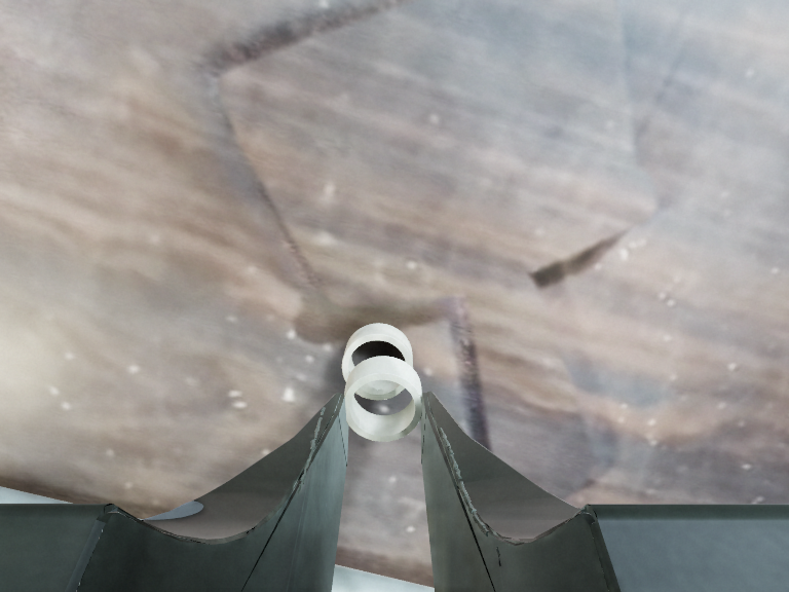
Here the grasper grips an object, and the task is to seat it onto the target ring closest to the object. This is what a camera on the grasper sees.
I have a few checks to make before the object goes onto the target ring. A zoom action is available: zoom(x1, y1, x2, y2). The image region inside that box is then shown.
zoom(310, 310, 470, 470)
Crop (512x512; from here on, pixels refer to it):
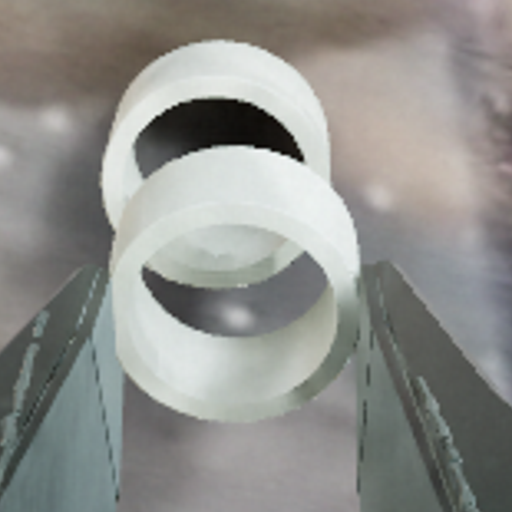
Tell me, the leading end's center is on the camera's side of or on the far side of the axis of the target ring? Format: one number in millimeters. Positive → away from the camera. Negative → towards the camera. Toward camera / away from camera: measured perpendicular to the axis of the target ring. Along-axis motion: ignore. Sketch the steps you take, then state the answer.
Leading end at (235,253), target ring at (215,184)
Gap along the axis ≈ 9.6 mm
Pushed straight on, it lands at (238,209)
Its miss has a component of 22.8 px away from the camera
Scale that way ≈ 10.11 px/mm
Offset = 22.8 / 10.11 = 2.3 mm
Answer: 2.3
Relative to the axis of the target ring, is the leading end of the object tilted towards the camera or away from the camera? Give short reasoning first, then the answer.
If it were straight, the object would be seen about 25° from end-on
It's seen about 31° from end-on
Its tail end leans 31 - 25 = 6° away from the camera, so its leading end points towards the camera
Answer: towards
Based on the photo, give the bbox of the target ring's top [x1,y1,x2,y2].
[100, 75, 330, 289]
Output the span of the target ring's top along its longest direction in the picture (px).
231 px
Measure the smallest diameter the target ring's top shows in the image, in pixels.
213 px
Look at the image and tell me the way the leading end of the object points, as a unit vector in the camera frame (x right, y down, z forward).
[0.01, -0.36, 0.93]
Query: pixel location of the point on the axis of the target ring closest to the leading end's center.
(211,227)
